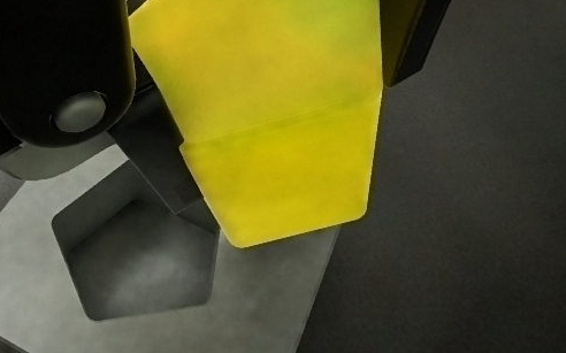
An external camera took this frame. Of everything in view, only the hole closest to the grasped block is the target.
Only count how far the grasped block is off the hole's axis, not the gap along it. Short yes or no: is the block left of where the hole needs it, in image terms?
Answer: No
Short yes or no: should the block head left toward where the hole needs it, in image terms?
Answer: Yes
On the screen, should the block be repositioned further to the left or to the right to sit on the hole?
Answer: It should be repositioned further to the left.
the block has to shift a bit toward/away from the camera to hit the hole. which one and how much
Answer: toward, 10.2 mm
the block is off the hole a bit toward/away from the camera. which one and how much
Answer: away, 10.2 mm
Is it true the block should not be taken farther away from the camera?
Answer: Yes
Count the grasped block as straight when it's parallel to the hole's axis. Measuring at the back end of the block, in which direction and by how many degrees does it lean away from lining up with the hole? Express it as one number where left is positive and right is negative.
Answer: +17°
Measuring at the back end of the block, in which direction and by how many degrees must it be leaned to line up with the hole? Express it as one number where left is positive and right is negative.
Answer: -17°
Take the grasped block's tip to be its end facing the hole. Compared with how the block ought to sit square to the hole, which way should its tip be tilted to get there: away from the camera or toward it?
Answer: Toward it
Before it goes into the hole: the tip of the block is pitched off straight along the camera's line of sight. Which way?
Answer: Away from the lens
